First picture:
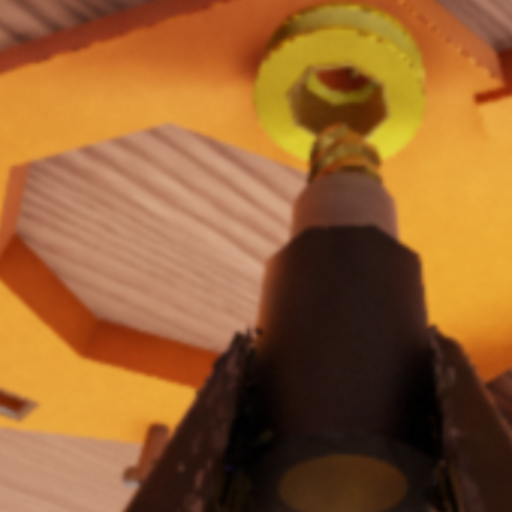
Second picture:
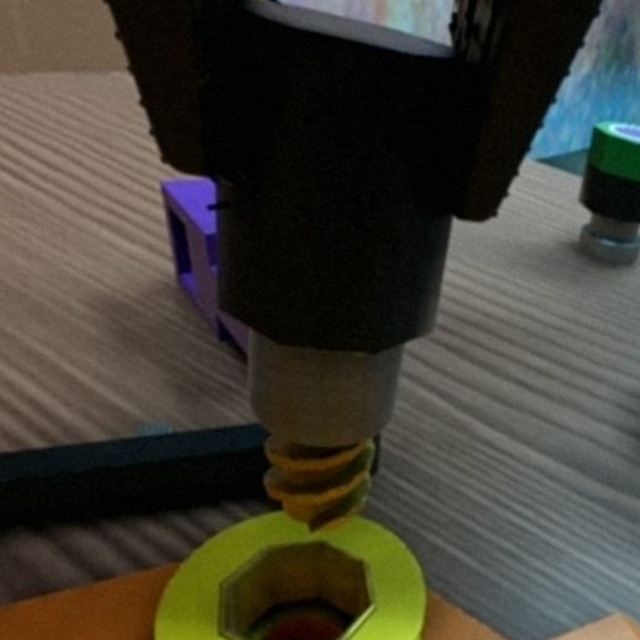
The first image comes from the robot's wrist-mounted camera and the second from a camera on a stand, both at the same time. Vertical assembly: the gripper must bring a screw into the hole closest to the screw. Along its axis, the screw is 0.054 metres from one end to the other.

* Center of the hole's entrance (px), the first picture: [338, 106]
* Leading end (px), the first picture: [345, 147]
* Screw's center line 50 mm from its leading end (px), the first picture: [343, 451]
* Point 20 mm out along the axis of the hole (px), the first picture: [330, 178]
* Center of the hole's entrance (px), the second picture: [298, 594]
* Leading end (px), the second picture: [316, 504]
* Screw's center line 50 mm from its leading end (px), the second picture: [350, 72]
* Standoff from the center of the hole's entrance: 15 mm
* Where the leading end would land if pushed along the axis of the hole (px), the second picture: [317, 580]
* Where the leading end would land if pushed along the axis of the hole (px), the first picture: [349, 97]

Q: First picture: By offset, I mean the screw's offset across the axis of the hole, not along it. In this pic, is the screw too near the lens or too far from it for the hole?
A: Too near

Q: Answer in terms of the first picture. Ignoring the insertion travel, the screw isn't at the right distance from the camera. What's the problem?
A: It's too close to the camera.

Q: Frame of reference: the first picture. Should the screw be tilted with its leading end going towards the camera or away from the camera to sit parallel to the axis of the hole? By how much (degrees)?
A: Towards, 2 degrees

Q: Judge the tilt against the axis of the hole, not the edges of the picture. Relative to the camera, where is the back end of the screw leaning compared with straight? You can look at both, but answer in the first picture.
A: Toward the camera

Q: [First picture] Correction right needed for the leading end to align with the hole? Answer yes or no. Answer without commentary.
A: No

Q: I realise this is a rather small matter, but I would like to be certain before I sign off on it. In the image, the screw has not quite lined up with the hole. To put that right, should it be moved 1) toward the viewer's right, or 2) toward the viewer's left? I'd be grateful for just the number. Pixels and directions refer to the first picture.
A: 2

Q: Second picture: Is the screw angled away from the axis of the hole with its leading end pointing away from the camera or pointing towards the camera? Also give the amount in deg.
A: Towards, 2 degrees

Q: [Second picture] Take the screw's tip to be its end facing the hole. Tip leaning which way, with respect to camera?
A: Toward the camera.
